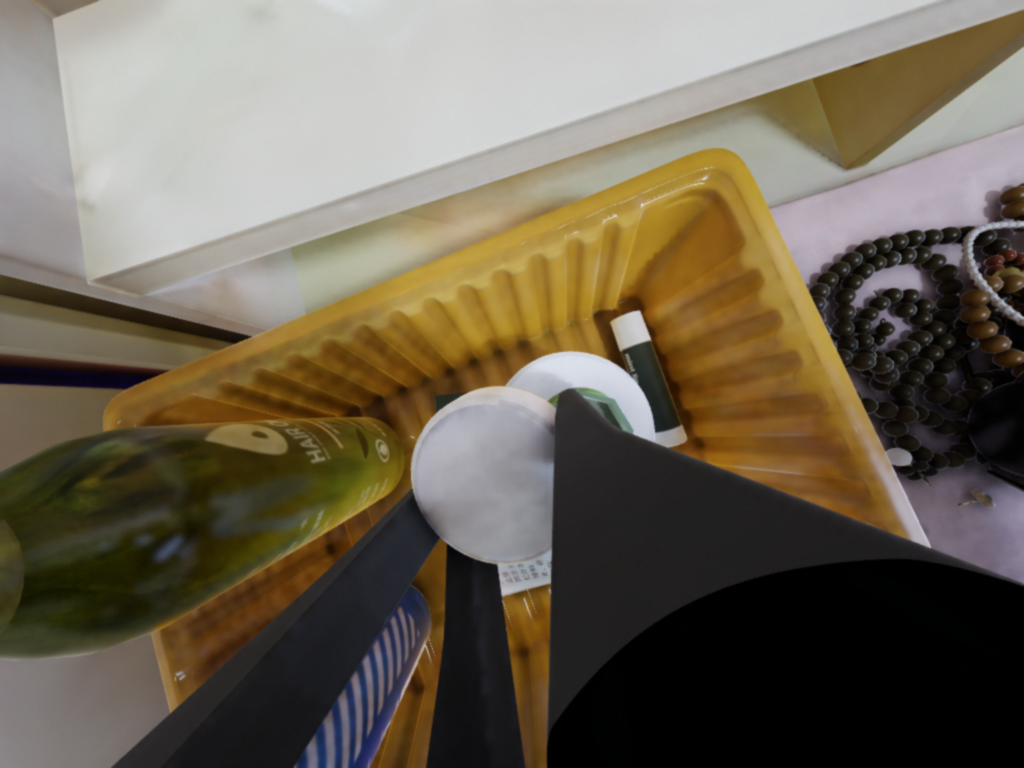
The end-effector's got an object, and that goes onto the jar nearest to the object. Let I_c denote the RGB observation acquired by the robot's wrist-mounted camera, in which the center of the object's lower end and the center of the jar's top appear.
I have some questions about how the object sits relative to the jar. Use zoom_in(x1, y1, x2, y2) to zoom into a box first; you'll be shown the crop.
zoom_in(360, 300, 690, 630)
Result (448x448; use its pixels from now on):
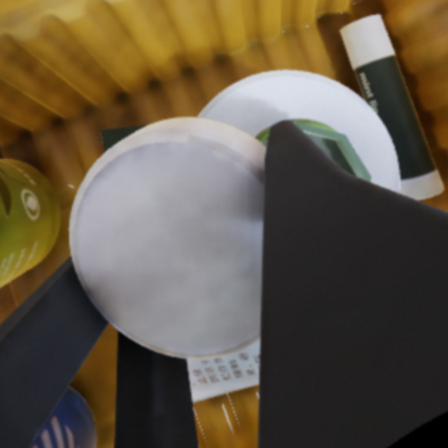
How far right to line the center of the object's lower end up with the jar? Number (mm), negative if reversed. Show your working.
Leading end at [195, 222], jar at [307, 185]
Gap along the axis ≈ 28.6 mm
Pushed straight on, it lands at [209, 200]
Its miss has a component of 97.9 px left
Scale that way ≈ 4.77 px/mm
Offset = 97.9 / 4.77 = 20.5 mm
So: 20.5
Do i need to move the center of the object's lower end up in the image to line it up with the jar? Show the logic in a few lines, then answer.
Leading end at [195, 222], jar at [307, 185]
Gap along the axis ≈ 28.6 mm
Pushed straight on, it lands at [209, 200]
Its miss has a component of 15.4 px down in the image
Scale that way ≈ 4.79 px/mm
Offset = 15.4 / 4.79 = 3.2 mm
So: Yes
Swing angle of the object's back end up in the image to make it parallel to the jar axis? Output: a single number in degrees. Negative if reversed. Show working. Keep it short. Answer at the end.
Leading end at [195, 222]
10 mm back along its center line: [176, 252]
If it were straight, that would be at [186, 235]
The difference has a component of 18.0 px down in the image
At about 8.07 px/mm, that's 18.0 / 8.07 = 2.2 mm
Its back end leans asin(2.2 / 10) = 13° that way, so its leading end points up in the image
So: 13
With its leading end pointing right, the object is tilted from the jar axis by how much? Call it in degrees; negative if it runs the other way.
8
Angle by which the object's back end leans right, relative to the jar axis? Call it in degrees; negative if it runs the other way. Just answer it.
-8
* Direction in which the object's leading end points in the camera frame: [0.22, -0.15, 0.97]
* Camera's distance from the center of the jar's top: 9.6 cm
